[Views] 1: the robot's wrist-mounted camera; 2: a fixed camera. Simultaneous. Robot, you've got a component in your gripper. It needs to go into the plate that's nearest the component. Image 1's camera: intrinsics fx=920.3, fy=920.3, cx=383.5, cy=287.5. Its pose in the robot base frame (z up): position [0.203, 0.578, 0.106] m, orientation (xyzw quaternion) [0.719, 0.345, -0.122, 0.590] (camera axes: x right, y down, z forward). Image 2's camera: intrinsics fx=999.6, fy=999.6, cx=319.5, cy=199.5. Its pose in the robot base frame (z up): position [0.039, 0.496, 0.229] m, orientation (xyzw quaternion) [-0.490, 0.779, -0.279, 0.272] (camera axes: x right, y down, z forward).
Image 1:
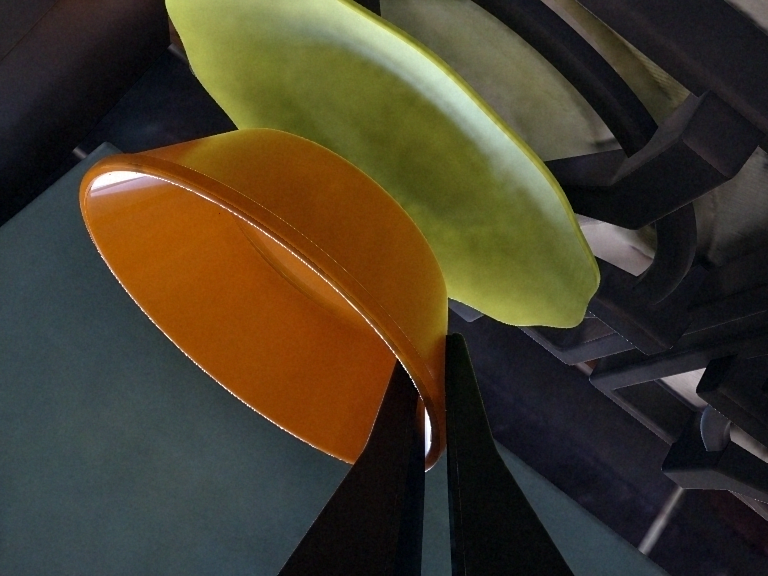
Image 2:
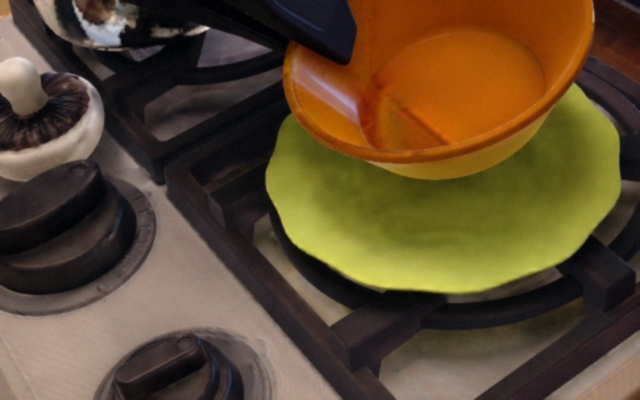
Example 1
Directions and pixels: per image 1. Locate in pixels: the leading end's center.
(333, 233)

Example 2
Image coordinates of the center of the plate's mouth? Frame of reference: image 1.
(369, 164)

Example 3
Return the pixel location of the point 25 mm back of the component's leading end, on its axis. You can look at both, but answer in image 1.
(256, 327)

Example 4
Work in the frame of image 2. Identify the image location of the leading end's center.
(451, 103)

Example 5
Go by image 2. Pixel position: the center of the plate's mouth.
(452, 153)

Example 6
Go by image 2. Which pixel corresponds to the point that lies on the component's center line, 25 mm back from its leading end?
(431, 36)

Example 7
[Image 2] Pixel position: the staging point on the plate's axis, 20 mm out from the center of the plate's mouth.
(448, 98)

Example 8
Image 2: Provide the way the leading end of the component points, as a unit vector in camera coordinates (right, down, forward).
[0.30, 0.60, 0.74]

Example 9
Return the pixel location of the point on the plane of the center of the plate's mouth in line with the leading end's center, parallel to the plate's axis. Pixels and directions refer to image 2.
(454, 143)

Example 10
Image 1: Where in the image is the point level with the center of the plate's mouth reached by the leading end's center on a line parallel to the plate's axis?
(377, 178)

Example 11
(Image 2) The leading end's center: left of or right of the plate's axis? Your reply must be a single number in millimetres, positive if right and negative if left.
+1

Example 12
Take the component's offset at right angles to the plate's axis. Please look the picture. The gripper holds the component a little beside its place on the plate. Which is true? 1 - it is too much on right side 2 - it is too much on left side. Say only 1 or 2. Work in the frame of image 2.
1

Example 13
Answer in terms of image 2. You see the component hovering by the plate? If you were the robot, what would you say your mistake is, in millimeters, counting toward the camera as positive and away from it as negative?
-4 mm

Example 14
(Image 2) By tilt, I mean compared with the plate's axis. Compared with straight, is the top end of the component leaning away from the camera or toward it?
Toward

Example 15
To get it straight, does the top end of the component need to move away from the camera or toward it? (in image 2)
Away

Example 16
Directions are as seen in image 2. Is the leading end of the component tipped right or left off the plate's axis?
right

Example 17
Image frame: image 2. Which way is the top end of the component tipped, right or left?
It's tipped left.
